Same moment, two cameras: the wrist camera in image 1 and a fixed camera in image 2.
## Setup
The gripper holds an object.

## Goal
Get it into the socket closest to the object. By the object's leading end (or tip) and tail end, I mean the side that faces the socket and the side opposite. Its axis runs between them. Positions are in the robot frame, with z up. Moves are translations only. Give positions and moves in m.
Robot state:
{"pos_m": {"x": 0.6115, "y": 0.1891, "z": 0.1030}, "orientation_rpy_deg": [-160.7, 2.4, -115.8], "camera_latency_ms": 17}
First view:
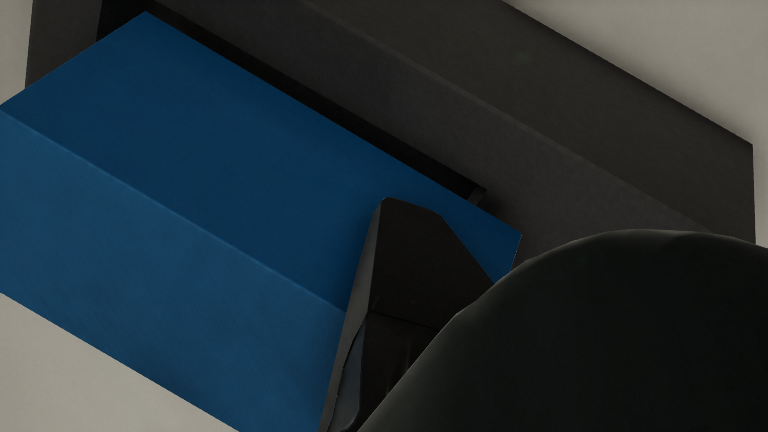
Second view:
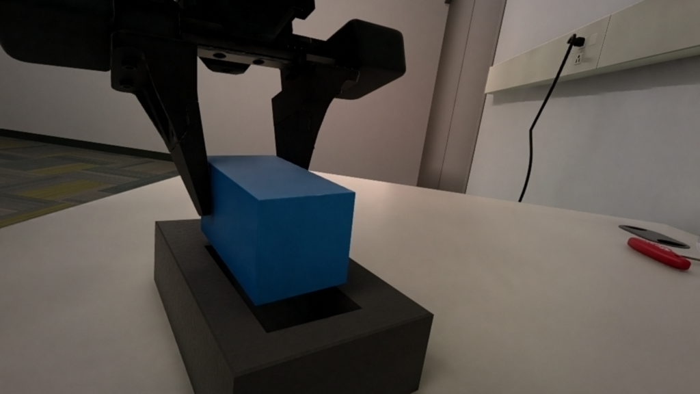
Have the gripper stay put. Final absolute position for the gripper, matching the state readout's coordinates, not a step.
{"x": 0.6115, "y": 0.1891, "z": 0.1030}
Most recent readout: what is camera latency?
17 ms
